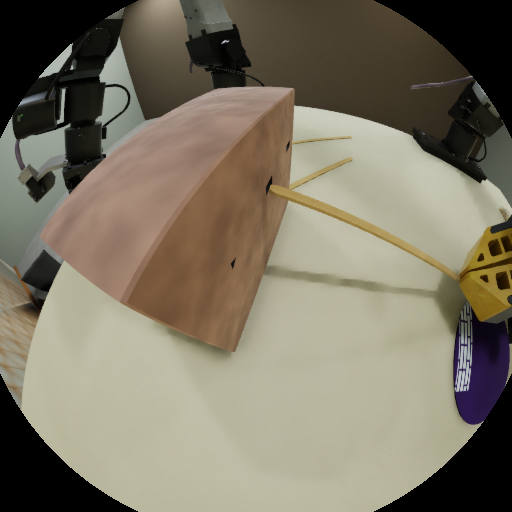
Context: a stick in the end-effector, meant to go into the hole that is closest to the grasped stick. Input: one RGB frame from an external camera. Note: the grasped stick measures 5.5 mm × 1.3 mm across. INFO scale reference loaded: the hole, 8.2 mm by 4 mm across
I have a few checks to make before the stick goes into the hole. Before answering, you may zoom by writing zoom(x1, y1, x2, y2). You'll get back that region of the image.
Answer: zoom(220, 120, 360, 260)
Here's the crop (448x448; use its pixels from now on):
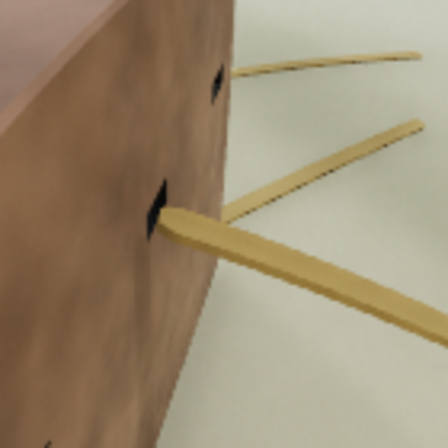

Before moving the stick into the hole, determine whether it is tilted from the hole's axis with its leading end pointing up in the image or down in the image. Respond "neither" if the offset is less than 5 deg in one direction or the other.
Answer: Up

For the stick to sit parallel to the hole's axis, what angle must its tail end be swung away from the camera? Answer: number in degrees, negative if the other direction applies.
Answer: -15

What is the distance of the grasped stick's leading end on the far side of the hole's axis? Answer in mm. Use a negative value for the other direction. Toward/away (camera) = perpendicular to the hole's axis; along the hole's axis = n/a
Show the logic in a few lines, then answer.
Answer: Leading end at [158, 218], hole at [157, 207]
Gap along the axis ≈ 2.3 mm
Pushed straight in, it lands at [138, 215]
Its miss has a component of 17.2 px toward the camera
Scale that way ≈ 1.95 px/mm
Offset = 17.2 / 1.95 = 8.8 mm
Answer: -8.8
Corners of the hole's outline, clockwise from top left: [166, 177], [166, 201], [148, 239], [148, 214]
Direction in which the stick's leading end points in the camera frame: [-0.95, -0.29, -0.07]
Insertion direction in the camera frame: [-0.95, -0.24, 0.21]
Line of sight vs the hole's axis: 77 deg
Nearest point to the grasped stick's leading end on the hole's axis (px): [175, 210]
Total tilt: 17 deg
